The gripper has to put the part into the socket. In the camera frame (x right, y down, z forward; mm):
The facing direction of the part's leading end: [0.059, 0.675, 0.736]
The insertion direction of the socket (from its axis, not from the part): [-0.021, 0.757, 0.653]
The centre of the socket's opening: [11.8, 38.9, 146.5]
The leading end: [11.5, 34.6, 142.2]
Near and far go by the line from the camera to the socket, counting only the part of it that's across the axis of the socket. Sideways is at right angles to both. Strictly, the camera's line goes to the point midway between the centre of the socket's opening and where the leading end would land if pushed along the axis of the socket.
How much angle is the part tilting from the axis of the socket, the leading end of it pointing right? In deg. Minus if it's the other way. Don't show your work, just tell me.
3
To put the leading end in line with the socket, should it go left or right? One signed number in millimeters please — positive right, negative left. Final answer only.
0.4
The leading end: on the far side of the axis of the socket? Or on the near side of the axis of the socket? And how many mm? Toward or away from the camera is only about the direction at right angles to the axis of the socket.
0.5 mm to the near side
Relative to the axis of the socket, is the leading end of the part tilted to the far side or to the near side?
Far side
